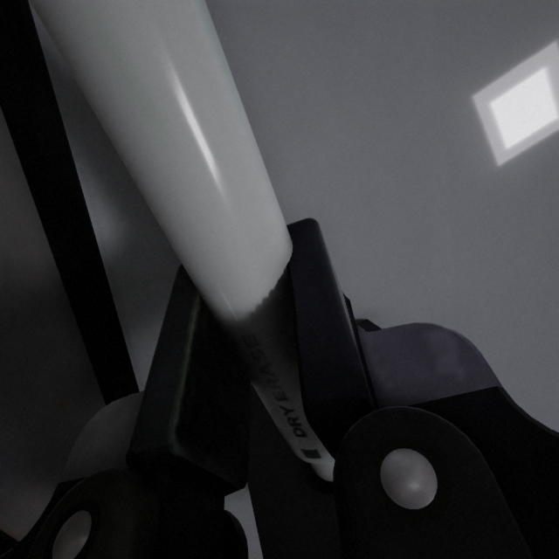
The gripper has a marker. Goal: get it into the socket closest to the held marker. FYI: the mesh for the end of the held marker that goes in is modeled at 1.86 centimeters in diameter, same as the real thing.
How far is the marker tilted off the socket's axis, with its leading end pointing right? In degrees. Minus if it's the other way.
-1
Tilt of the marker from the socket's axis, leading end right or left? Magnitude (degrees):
Left, 1°
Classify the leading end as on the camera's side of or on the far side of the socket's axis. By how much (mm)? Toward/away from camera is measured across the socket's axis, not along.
Camera's side, 1.5 mm
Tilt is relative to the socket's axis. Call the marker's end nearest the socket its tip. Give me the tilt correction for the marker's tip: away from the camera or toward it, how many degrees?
Toward the camera, 8°
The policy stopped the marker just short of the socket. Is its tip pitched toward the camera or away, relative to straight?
Its tip is pitched away from the camera.
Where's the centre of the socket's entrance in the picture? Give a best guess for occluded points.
[334, 455]
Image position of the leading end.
[334, 457]
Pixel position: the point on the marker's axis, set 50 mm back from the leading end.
[271, 322]
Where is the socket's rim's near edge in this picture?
[351, 488]
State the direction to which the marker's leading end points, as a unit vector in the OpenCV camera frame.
[0.34, 0.81, 0.47]
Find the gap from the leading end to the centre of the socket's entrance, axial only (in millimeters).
1.3 mm
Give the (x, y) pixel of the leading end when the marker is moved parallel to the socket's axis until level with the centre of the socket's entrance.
[336, 460]
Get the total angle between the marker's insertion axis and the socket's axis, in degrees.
8°
